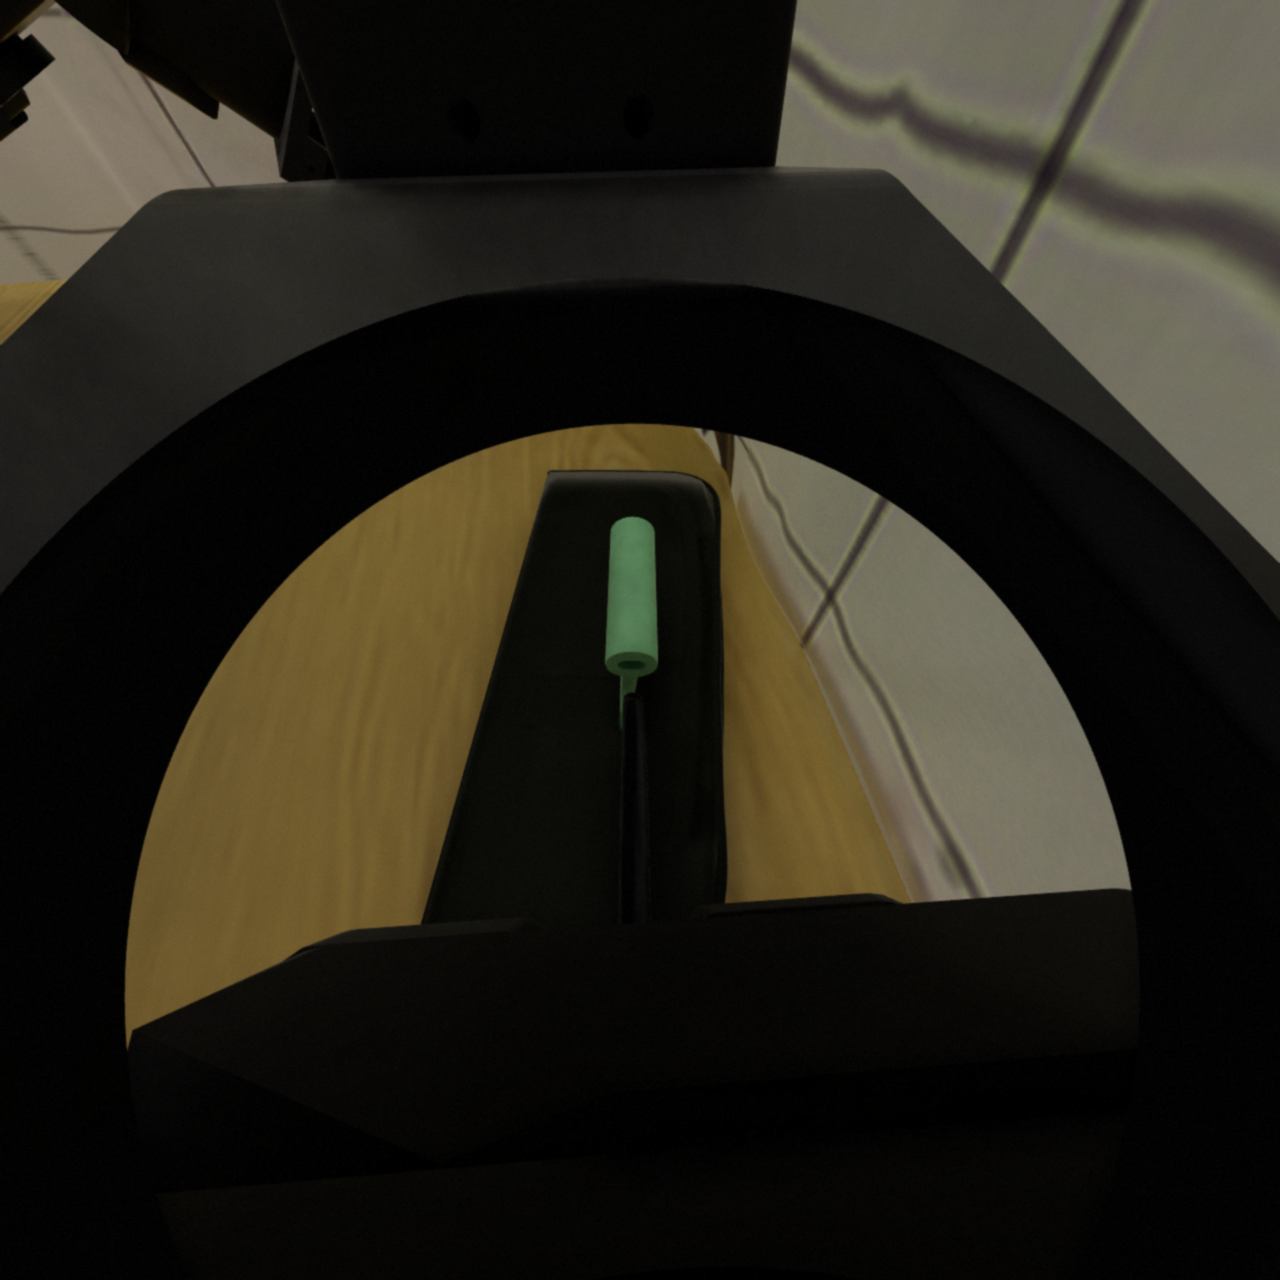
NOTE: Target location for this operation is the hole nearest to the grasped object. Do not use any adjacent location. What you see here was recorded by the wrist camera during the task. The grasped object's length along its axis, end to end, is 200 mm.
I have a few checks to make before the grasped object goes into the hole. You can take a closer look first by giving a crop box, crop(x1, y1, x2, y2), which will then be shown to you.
crop(520, 590, 770, 840)
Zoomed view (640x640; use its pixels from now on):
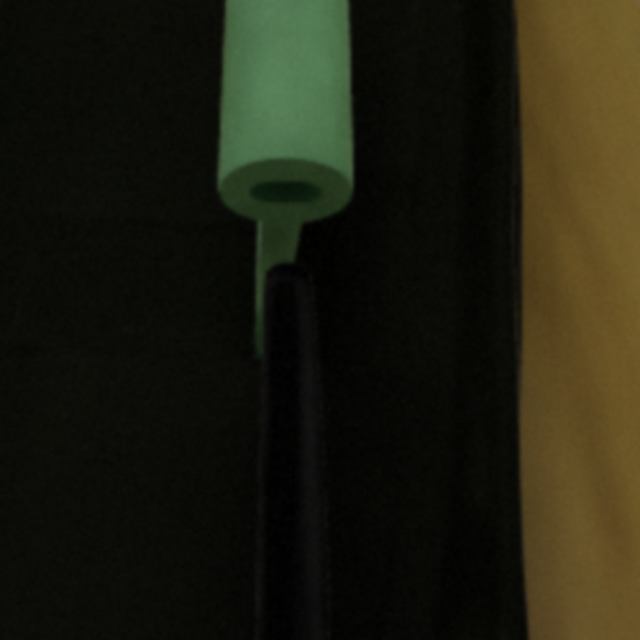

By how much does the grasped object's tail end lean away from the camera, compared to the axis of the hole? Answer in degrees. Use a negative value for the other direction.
14.9

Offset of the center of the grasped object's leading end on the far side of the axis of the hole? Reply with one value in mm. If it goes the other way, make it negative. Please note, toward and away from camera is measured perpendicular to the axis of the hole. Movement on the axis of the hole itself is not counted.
-1.6

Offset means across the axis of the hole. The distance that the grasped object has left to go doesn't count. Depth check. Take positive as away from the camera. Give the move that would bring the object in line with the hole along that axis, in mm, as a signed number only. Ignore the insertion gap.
+1.6

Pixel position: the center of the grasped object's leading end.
(288,262)

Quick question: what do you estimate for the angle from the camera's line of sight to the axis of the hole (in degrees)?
60.7°

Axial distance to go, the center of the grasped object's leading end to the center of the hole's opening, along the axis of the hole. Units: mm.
8.5 mm

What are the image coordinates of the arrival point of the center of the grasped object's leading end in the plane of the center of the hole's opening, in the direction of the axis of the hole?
(288,184)

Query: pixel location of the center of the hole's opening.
(285,192)
